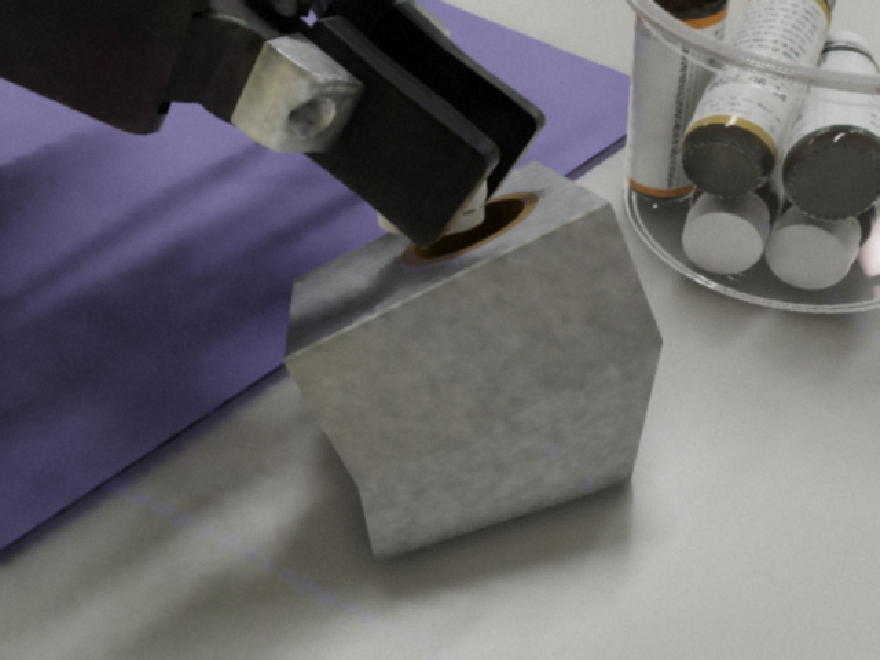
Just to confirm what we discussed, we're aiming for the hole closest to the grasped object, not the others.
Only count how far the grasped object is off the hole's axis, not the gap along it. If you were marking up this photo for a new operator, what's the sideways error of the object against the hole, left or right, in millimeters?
Left, 6.0 mm

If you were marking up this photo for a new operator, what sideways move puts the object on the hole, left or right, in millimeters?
Right, 6.0 mm

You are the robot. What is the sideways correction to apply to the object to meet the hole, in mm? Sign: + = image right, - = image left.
+6.0 mm

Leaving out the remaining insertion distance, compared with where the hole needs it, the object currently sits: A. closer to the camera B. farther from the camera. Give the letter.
A

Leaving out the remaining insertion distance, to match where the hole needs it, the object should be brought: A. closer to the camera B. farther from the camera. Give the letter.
B

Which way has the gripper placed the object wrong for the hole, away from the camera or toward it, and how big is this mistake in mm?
Toward the camera, 3.2 mm.

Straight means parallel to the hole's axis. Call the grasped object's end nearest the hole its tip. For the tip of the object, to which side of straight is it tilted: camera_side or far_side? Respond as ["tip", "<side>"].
["tip", "far_side"]

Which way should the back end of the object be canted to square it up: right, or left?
It should be canted left.
